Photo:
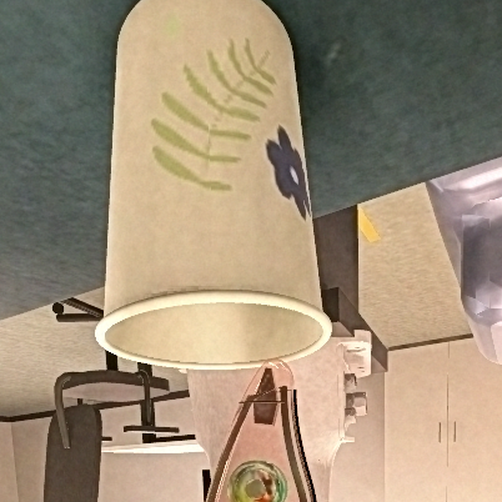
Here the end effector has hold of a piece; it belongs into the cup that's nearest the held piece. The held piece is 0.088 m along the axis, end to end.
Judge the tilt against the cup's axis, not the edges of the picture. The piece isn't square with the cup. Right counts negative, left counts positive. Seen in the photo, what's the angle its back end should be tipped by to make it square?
-6°

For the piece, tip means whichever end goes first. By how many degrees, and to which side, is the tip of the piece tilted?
6° to the right

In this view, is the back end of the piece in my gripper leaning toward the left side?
Yes

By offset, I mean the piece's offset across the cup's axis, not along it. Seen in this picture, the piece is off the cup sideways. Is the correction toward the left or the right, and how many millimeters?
Toward the left, 18.5 mm

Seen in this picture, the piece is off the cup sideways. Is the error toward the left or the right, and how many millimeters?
Toward the right, 18.5 mm

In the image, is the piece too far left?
No
